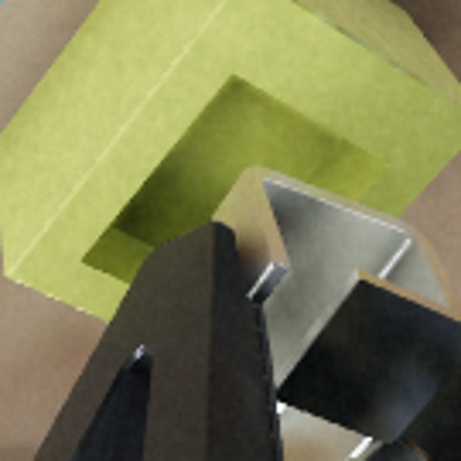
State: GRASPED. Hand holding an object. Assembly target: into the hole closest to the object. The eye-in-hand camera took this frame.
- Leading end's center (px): (262, 292)
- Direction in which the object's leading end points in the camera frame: [-0.14, -0.52, 0.84]
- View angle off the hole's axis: 39°
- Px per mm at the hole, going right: 7.6
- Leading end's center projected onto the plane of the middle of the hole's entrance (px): (232, 210)
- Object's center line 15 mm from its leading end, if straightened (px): (295, 382)

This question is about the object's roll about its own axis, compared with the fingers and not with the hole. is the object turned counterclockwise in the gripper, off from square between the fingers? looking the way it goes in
yes

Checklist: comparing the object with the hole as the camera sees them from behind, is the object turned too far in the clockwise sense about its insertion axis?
No

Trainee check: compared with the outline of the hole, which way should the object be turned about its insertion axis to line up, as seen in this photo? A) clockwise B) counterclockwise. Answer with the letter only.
A

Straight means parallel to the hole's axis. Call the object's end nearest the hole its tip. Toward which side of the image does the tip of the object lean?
Right
